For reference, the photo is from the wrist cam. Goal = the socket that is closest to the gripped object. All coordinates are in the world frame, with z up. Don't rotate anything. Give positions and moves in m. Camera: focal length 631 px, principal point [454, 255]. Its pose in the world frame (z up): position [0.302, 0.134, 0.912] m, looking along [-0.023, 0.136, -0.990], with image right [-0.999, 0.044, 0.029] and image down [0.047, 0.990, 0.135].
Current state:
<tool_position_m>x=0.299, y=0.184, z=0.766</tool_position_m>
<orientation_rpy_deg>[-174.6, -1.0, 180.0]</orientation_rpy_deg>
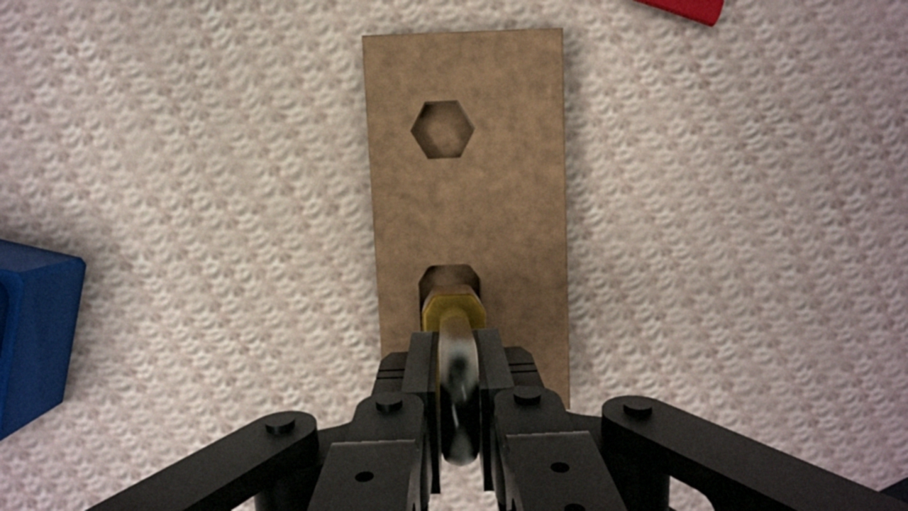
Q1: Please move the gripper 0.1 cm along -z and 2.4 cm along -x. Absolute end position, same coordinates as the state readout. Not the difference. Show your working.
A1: Now at x=0.299, y=0.184, z=0.766
Move by x=-0.024, y=0.000, z=-0.001
x: 0.299 - 0.024 = 0.275
y: 0.184 + 0.000 = 0.184
z: 0.766 - 0.001 = 0.765
So: x=0.275, y=0.184, z=0.765
